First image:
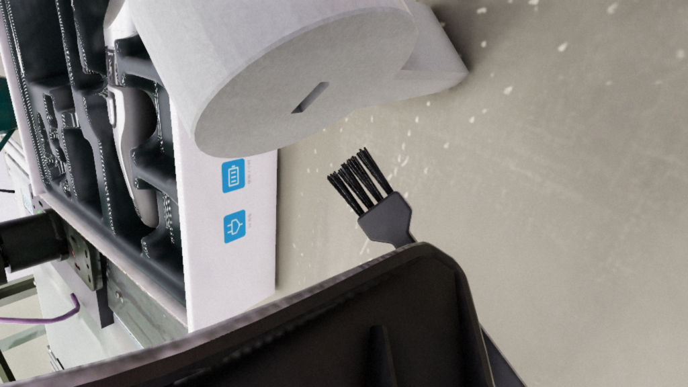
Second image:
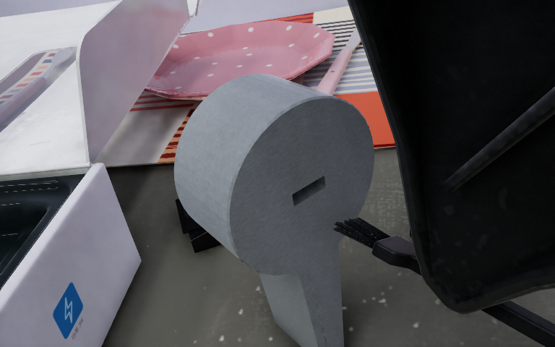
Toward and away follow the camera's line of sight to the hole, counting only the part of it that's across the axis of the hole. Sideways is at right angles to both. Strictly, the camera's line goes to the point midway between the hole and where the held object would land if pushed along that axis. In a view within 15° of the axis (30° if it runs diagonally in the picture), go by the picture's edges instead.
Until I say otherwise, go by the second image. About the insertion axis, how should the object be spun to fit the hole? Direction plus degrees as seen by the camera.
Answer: CCW 28°
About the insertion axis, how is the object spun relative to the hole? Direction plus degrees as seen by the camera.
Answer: CW 28°
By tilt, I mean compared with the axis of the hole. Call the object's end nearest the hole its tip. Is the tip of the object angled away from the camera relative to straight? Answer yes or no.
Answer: no
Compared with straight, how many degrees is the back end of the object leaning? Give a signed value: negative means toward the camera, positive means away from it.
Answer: +8°
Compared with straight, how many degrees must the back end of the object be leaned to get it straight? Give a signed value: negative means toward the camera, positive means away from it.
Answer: -8°
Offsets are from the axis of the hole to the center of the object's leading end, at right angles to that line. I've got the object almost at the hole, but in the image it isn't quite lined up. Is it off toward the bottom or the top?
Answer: bottom
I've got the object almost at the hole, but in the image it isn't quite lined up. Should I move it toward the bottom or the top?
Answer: top
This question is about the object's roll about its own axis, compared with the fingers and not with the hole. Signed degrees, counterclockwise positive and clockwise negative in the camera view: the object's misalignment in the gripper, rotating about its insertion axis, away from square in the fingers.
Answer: -25°
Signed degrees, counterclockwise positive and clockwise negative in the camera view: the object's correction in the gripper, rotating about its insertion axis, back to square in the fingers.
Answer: 25°
